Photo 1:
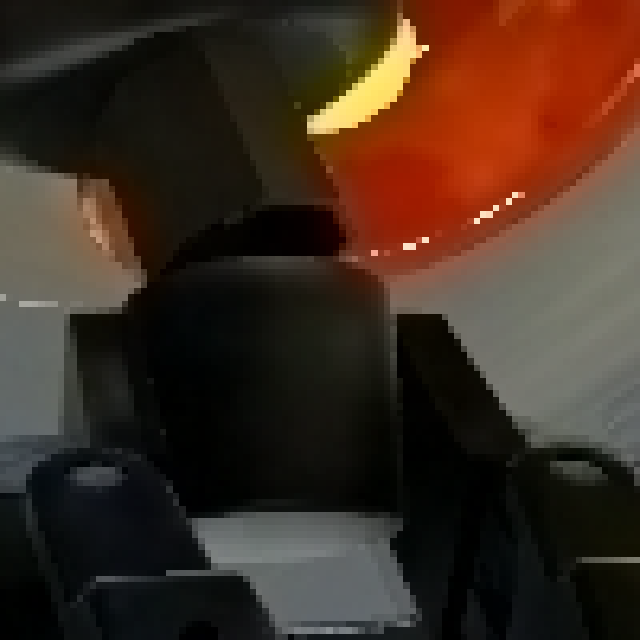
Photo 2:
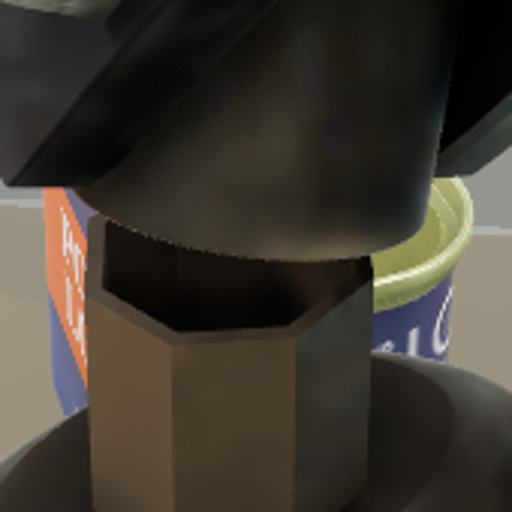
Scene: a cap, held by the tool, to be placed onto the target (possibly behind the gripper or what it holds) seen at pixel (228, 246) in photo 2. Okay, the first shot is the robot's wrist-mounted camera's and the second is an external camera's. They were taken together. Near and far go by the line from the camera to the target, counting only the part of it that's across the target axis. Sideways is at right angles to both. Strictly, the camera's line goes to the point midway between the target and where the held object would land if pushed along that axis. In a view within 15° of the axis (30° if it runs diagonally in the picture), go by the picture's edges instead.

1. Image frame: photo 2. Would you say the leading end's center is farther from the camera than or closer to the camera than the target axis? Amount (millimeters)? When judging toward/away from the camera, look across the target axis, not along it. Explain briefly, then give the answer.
Photo 2: leading end at [247, 192], target at [228, 246]
Photo 1: leading end at [256, 304], target at [256, 264]
Let g be the gap along the axis, d the offset away from photo 2's camera, and s the offset to the right in photo 2
s ≈ 1.6 mm
In photo 2 it looks 4.3 mm out along the axis: 0.79 g + 0.61 d = 4.3
In photo 1 it looks -1.7 mm across the axis (right is positive): -0.67 d - 0.75 s = -1.7
Solving: g = 4.9 mm, d = 0.7 mm
=> farther, 0.7 mm
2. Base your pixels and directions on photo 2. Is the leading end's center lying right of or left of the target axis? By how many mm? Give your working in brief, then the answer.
Leading end at [247, 192], target at [228, 246]
Gap along the axis ≈ 4.9 mm
Pushed straight on, it lands at [247, 240]
Its miss has a component of 19.2 px right
Scale that way ≈ 12.01 px/mm
Offset = 19.2 / 12.01 = 1.6 mm
=> right, 1.6 mm
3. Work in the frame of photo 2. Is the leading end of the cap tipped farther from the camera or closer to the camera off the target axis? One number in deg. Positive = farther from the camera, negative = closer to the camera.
-17
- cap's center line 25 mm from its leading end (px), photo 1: [265, 526]
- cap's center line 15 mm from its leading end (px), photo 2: [276, 18]
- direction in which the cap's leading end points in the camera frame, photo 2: [-0.18, 0.98, 0.12]
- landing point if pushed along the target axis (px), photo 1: [242, 268]
